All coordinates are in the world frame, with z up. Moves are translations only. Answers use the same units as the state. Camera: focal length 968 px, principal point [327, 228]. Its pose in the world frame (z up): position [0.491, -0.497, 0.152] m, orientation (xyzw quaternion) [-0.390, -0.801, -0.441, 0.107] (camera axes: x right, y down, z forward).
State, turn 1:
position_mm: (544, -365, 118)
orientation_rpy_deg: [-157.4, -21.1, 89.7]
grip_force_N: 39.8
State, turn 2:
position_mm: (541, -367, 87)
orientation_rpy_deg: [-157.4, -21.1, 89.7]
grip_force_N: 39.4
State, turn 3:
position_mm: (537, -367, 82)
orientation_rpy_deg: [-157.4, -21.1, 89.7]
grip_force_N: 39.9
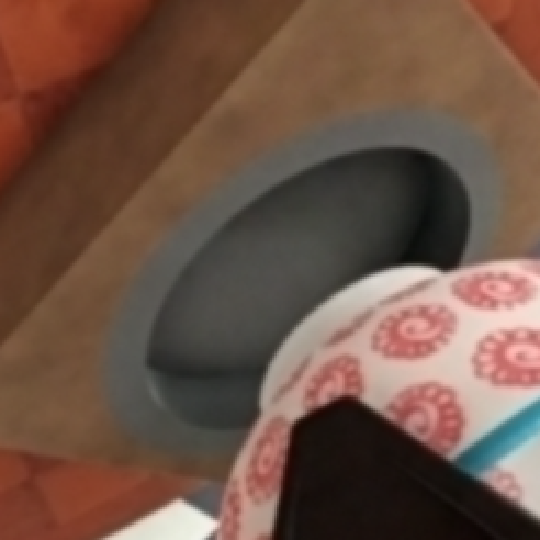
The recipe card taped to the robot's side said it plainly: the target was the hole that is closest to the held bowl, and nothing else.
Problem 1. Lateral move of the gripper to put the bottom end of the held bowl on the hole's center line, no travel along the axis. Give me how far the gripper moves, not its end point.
(0, -1, 0)
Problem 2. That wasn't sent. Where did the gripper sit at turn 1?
(544, -365, 118)
